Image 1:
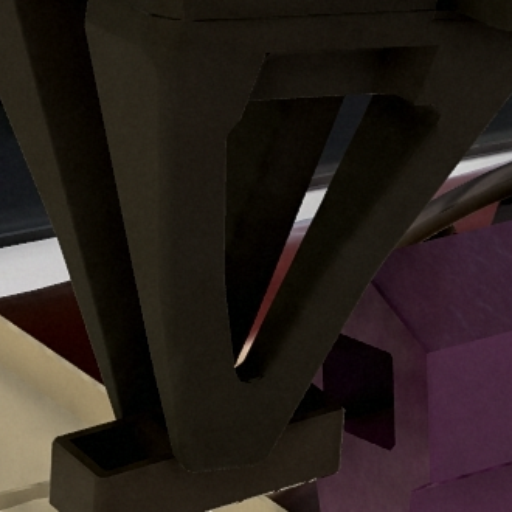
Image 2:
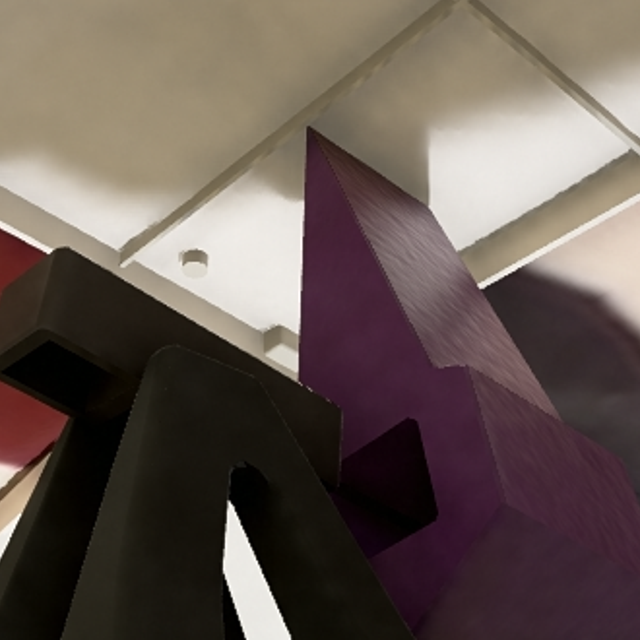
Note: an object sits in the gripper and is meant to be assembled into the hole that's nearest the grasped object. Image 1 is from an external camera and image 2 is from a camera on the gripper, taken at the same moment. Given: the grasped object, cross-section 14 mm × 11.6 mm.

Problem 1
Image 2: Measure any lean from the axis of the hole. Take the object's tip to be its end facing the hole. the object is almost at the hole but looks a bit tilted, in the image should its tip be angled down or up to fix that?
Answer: its tip should be angled up.
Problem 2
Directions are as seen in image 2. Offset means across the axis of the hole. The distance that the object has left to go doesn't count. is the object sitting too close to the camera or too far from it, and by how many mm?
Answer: too far from the camera, 3.4 mm
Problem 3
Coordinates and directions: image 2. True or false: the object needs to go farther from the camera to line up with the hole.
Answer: False
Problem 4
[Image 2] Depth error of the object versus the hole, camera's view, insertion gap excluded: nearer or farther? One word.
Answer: farther
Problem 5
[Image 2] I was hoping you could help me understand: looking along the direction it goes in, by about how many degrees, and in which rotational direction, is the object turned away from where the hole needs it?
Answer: 12° clockwise
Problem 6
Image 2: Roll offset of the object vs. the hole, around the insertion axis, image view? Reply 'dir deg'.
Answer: cw 12
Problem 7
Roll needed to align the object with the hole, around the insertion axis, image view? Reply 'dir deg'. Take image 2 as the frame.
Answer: ccw 12
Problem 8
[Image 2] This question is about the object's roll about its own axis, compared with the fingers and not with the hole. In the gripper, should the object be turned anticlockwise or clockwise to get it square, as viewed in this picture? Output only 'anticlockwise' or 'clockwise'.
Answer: anticlockwise
